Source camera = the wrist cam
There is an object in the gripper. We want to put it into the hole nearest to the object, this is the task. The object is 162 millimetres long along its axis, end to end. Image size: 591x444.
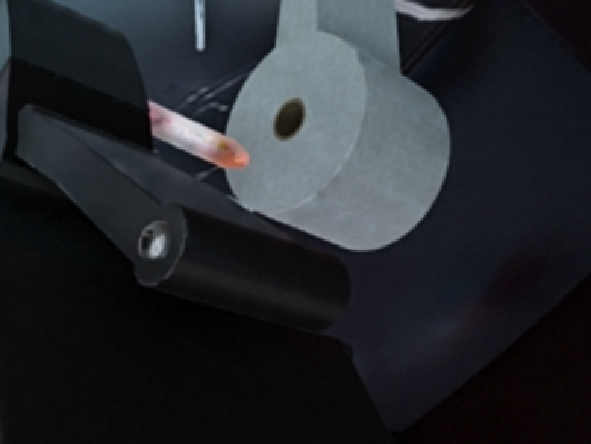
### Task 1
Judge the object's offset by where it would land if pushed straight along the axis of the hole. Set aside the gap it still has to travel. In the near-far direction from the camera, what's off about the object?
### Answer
It's too near the camera.
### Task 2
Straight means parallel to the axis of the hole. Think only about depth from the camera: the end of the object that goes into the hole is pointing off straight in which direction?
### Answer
Toward the camera
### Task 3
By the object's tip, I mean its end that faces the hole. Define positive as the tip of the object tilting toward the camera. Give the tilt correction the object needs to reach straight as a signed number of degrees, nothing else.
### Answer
-10
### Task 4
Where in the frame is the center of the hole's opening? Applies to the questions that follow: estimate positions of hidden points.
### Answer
[289, 119]
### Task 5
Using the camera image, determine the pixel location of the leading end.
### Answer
[244, 160]
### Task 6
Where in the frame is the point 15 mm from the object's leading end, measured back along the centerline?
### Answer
[196, 139]
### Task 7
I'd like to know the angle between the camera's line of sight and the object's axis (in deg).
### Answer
61
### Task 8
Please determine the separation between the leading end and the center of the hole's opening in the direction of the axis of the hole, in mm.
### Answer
13
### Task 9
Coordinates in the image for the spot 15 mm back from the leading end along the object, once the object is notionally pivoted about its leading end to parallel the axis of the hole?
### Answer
[201, 141]
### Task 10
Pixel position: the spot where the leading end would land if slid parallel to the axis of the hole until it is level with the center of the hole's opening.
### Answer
[279, 176]
